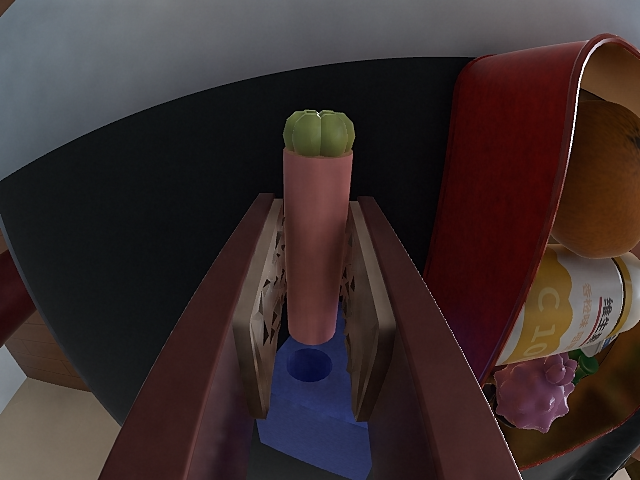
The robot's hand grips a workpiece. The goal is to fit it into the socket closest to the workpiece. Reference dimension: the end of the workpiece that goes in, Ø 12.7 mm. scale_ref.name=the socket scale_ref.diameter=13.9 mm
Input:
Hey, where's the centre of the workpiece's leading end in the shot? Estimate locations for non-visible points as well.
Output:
(311, 331)

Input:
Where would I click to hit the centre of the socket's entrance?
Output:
(309, 364)

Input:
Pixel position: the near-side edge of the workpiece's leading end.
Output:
(311, 348)

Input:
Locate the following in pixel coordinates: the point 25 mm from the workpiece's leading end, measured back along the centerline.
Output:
(314, 253)

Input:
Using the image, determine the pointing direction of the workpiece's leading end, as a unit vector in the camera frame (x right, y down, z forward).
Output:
[-0.04, 0.86, 0.50]

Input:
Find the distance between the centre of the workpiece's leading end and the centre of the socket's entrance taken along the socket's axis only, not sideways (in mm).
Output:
14 mm

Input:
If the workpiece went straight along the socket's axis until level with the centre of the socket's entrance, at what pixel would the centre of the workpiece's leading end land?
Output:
(310, 365)

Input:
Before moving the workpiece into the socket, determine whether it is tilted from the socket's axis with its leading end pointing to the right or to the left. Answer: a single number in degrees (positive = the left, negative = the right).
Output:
0

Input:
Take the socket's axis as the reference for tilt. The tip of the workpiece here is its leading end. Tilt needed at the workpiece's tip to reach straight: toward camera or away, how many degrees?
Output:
Toward, 6°

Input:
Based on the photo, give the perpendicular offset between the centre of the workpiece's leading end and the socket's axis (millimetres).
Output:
1 mm
